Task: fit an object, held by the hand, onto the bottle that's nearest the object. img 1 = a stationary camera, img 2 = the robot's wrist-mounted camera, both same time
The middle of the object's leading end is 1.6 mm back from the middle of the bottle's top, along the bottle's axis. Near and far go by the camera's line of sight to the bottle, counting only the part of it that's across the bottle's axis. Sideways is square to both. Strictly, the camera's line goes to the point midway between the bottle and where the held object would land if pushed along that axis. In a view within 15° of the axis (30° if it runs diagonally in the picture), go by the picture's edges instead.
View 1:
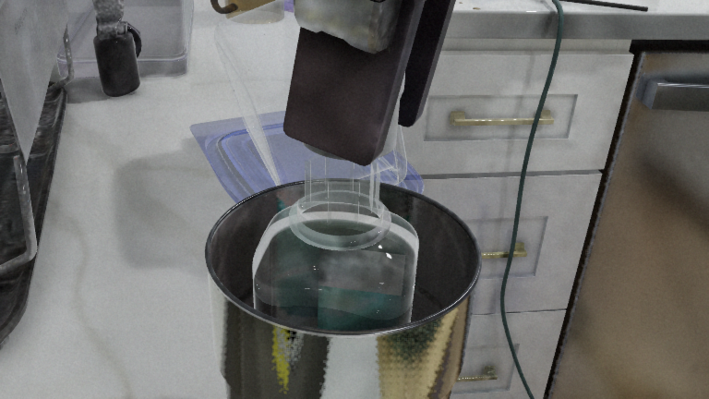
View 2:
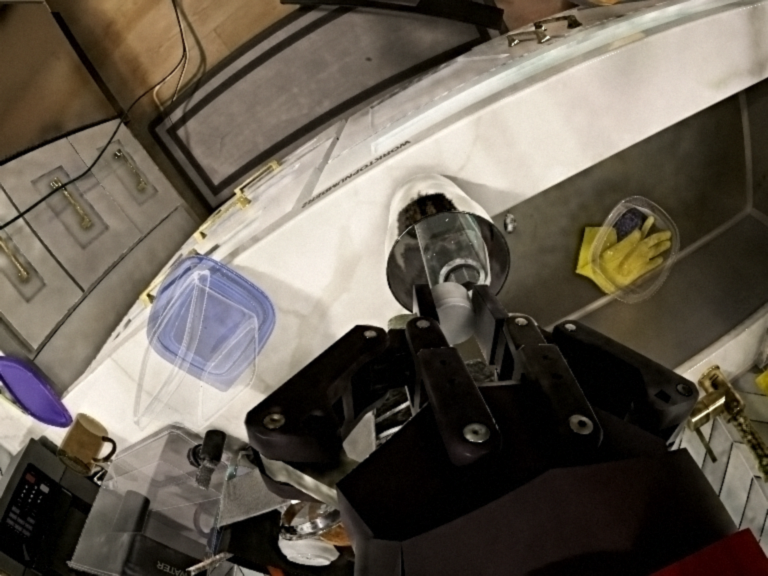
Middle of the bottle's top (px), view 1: (342, 166)
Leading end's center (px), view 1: (348, 140)
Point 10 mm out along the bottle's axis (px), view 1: (343, 126)
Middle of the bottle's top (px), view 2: (467, 294)
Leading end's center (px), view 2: (446, 301)
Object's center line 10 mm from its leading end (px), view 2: (449, 314)
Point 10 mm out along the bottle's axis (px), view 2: (472, 306)
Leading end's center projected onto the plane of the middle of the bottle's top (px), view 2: (445, 300)
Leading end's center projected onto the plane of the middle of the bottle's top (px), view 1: (348, 146)
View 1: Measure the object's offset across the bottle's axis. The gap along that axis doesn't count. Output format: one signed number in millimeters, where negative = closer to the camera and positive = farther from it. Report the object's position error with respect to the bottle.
11.0
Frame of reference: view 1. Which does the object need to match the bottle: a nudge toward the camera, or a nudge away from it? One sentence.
It needs a nudge toward the camera.
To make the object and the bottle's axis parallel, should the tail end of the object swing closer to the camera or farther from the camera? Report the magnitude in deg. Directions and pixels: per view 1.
0°
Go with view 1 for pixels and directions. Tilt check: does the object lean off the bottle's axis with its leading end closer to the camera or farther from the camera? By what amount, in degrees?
0°
